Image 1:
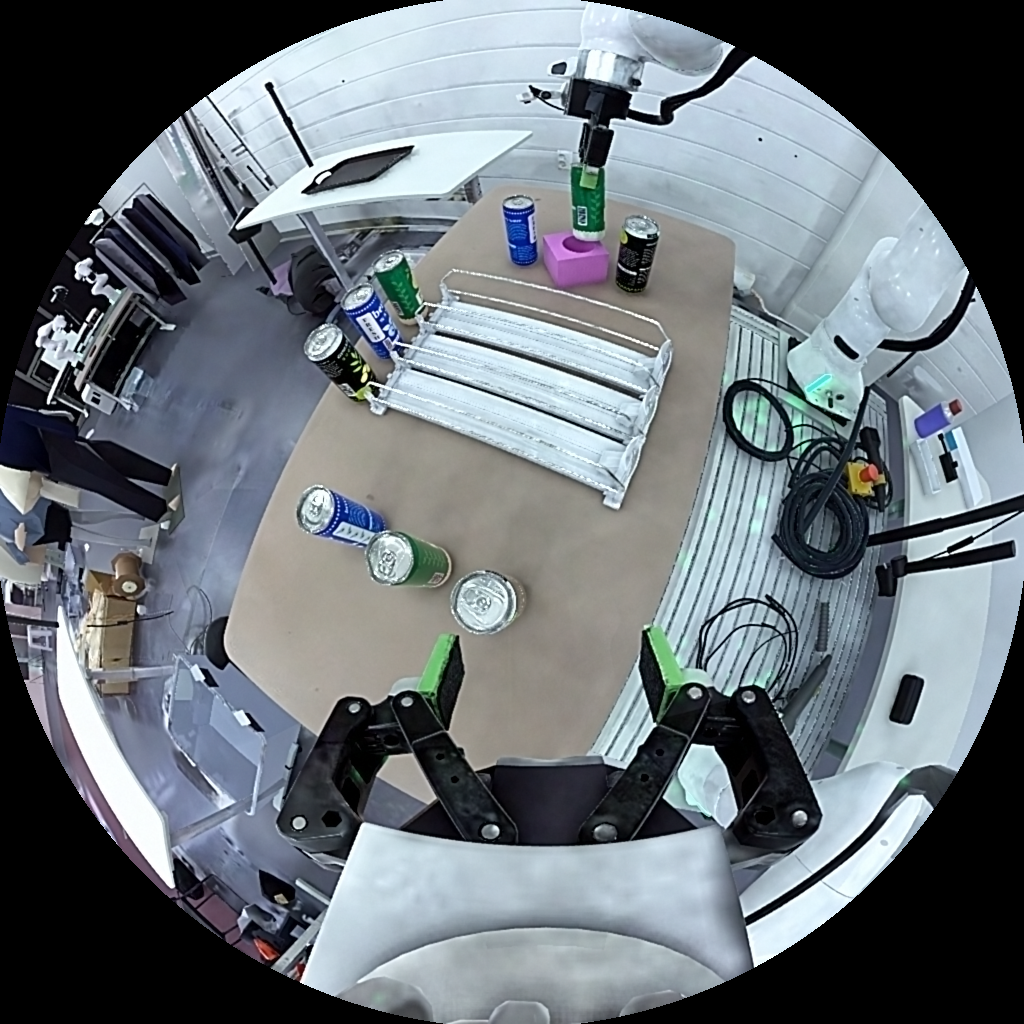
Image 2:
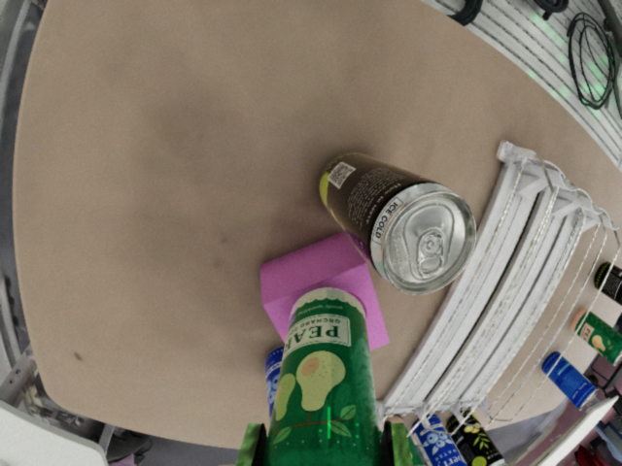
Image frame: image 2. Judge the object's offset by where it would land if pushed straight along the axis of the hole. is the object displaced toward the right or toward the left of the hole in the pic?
toward the left
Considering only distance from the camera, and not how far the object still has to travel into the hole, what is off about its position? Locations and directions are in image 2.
It is too close to the camera
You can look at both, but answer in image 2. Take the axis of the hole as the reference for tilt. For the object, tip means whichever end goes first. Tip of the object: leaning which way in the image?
Right
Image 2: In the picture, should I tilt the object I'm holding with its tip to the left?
Yes
